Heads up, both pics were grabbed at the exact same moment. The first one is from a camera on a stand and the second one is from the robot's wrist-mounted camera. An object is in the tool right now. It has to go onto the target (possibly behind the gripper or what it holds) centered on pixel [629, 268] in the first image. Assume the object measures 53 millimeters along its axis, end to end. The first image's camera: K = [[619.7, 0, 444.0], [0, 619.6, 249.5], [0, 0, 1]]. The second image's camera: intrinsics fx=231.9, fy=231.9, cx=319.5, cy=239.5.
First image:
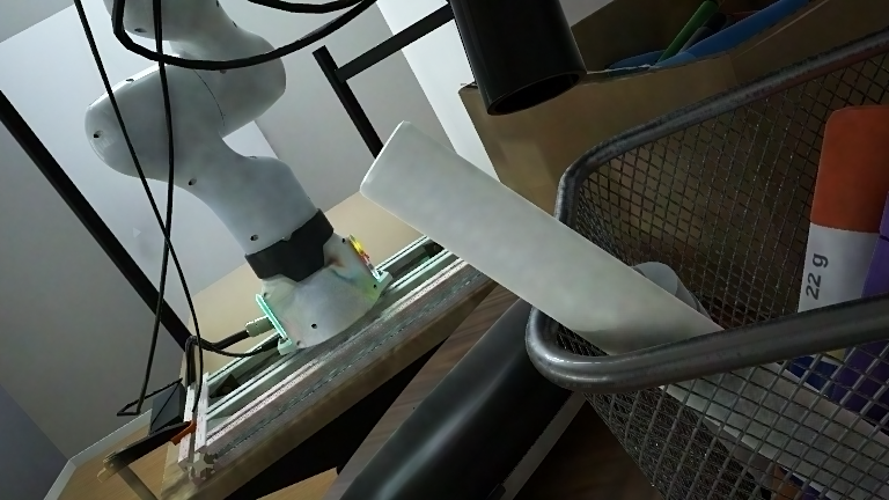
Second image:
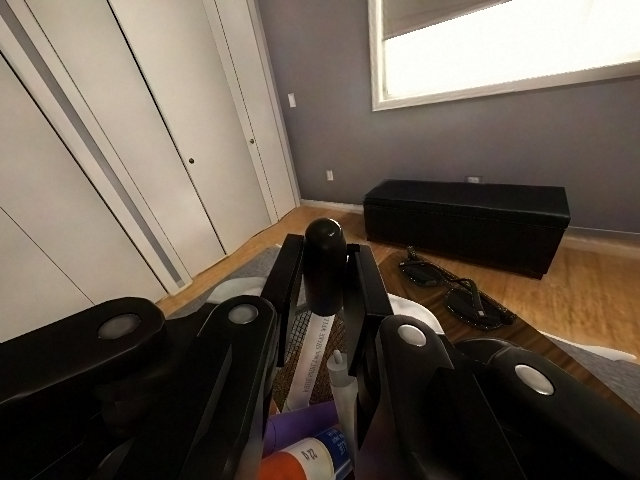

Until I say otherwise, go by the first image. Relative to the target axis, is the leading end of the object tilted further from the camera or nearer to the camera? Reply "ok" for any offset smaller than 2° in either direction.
Nearer
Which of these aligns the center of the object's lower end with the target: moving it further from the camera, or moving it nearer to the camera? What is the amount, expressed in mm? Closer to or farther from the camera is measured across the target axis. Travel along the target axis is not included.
Further, 0.6 mm
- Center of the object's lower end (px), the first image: (536, 94)
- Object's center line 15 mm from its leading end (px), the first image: (508, 15)
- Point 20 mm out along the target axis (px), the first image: (591, 182)
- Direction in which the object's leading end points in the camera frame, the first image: [0.33, 0.94, -0.04]
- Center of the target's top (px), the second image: (336, 351)
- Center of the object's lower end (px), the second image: (325, 298)
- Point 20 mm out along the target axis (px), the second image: (329, 328)
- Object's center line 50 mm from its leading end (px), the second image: (324, 232)
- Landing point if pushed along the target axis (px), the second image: (339, 348)
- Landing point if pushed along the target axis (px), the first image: (617, 275)
